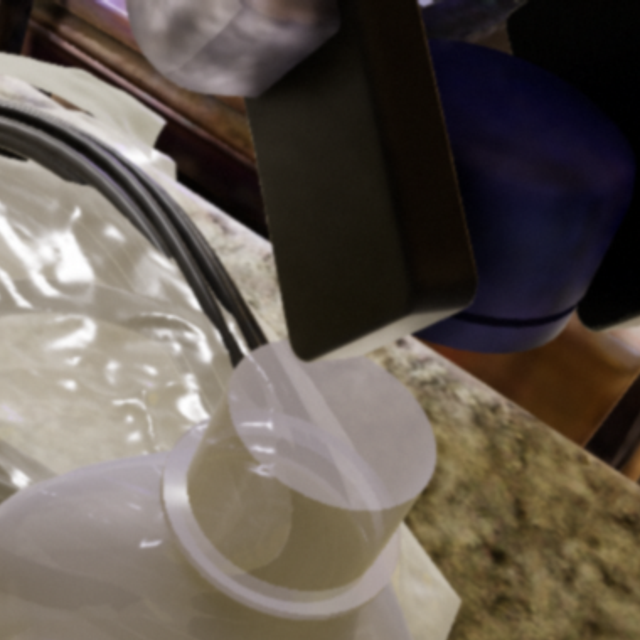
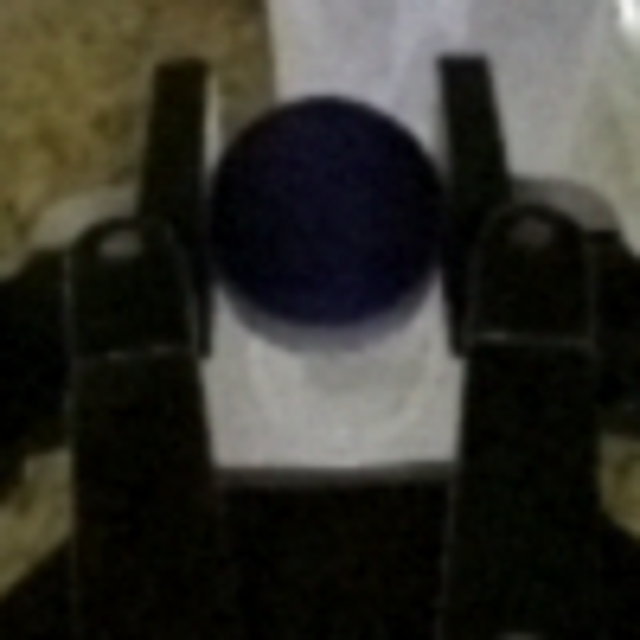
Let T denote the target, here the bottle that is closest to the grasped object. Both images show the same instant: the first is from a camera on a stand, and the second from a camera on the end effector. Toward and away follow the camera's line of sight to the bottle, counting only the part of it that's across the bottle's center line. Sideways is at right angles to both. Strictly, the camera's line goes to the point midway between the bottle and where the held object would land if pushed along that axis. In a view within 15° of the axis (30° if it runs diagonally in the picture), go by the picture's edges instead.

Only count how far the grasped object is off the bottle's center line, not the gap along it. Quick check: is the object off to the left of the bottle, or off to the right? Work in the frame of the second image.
It's off to the left.
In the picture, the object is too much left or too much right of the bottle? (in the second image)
Too much left
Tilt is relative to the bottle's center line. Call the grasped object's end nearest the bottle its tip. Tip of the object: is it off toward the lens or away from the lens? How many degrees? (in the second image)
Away from the lens, 7°
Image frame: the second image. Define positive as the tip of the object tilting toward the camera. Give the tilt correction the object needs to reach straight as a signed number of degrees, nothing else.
7
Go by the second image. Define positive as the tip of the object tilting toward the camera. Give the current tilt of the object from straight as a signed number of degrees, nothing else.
-7
